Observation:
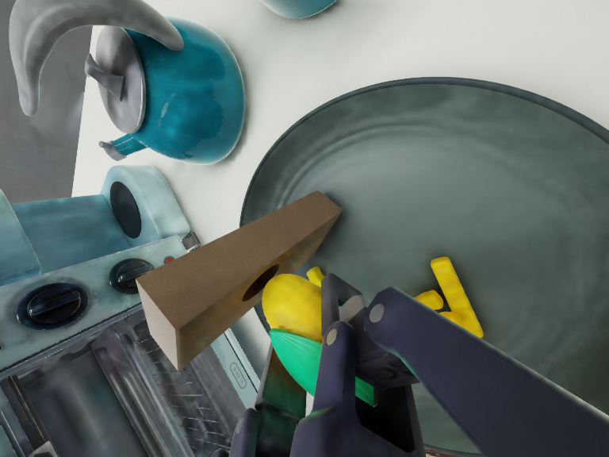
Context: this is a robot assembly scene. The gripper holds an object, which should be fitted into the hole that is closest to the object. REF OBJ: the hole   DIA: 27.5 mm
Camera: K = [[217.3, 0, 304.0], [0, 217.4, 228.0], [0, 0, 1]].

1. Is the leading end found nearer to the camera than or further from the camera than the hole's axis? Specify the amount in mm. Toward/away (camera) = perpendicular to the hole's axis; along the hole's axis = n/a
Unclear from this view: somewhere between 6.0 mm nearer and 5.0 mm further. A closer look or another angle would help.

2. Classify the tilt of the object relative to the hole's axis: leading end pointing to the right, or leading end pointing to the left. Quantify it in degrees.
right, 1 degree

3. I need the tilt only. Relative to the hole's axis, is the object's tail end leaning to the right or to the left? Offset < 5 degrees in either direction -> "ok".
ok

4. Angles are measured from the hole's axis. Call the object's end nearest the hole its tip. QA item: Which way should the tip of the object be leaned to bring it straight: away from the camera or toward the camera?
The tip should be leaned 3° toward the camera.

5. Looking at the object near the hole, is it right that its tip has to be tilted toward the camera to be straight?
Yes
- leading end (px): (269, 281)
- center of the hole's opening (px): (261, 282)
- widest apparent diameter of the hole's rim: 52 px
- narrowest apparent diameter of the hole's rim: 11 px
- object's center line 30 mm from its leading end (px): (309, 321)
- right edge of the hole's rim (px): (279, 264)
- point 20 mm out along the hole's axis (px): (287, 308)
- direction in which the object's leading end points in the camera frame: [-0.73, -0.61, 0.31]
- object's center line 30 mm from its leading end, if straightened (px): (309, 321)
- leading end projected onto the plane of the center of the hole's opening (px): (265, 277)
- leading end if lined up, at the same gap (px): (265, 286)
